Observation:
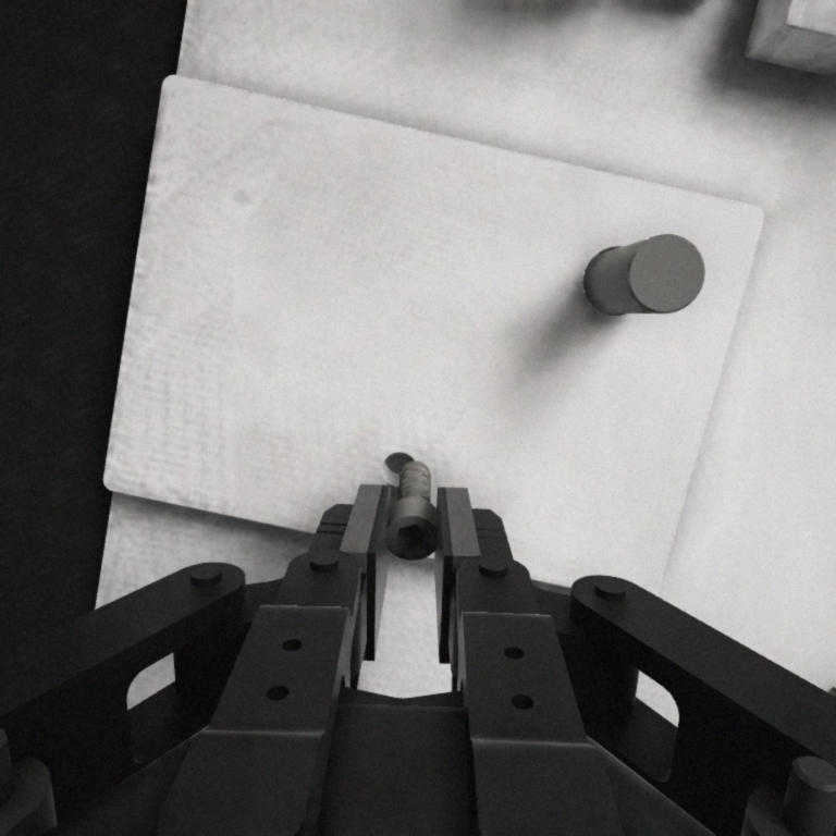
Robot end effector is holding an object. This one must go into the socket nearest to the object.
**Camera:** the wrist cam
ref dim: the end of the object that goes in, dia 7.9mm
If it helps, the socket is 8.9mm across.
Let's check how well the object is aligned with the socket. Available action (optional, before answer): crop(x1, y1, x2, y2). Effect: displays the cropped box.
crop(350, 410, 470, 530)
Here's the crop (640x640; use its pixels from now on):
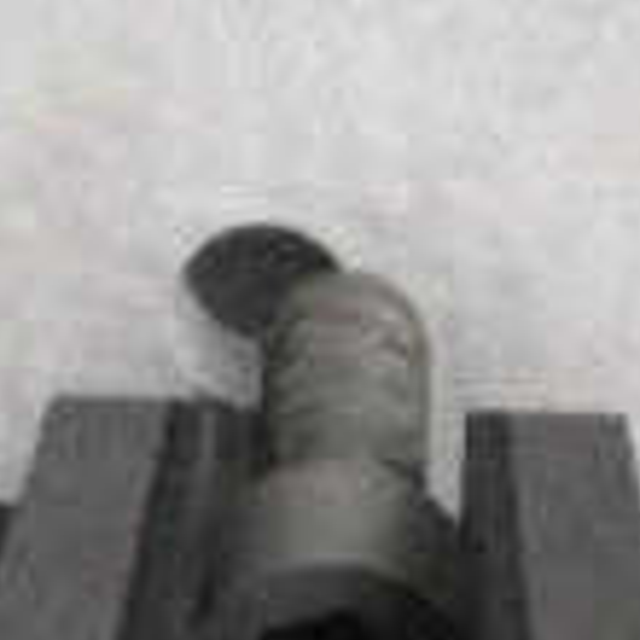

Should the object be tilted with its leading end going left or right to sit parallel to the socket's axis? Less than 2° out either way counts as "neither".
neither

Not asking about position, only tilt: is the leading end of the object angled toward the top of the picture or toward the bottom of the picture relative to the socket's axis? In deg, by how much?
17° up

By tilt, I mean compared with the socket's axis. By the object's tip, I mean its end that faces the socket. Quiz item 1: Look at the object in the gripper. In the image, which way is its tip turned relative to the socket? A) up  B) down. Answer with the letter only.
A
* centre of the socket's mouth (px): (260, 317)
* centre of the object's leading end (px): (347, 341)
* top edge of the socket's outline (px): (260, 226)
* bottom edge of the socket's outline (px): (261, 407)
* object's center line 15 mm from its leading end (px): (338, 514)
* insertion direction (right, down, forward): [0.01, -0.15, 0.99]

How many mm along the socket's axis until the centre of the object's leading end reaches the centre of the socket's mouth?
Can't tell exactly when looking along the axis: about 0 to 5 mm. A look from the side would settle it.
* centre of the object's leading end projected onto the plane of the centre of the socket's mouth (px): (348, 327)
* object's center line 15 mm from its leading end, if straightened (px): (343, 421)
